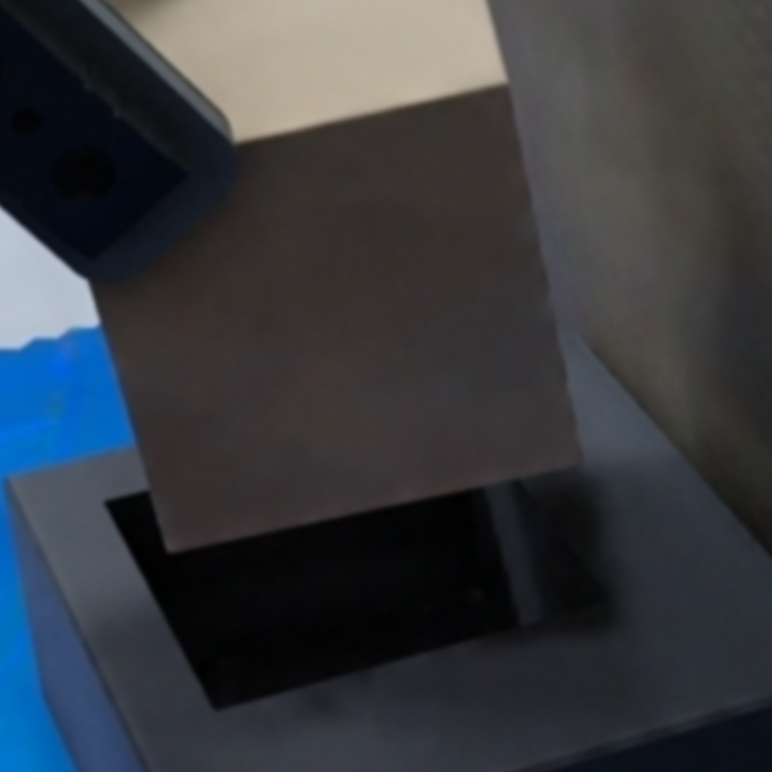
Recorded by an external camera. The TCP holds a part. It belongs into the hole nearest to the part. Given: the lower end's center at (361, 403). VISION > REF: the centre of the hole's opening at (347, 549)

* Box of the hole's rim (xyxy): [102, 407, 612, 711]
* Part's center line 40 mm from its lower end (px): (288, 107)
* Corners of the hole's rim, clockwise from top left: (102, 501), (463, 407), (612, 600), (214, 711)
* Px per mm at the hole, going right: 8.0
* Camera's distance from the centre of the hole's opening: 37.1 cm
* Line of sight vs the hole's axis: 56°
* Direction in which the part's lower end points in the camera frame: [0.20, 0.81, 0.54]
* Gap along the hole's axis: 21 mm
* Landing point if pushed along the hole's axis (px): (376, 544)

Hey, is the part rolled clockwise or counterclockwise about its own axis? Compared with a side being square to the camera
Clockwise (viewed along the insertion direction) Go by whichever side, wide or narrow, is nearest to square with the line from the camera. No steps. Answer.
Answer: Clockwise

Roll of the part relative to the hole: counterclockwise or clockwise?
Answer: Clockwise

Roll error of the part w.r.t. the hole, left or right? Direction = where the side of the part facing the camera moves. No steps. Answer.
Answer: Left

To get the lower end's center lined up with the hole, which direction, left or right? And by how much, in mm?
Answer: Left, 4 mm

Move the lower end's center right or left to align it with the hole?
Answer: Left

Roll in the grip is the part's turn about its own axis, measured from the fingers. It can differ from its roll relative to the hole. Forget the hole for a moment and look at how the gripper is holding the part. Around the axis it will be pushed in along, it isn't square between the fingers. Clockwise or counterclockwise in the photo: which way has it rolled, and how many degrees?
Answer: clockwise, 3 degrees

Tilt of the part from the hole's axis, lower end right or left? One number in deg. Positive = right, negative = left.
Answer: 7

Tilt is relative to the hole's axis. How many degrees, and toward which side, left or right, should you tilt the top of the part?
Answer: 7 degrees, right
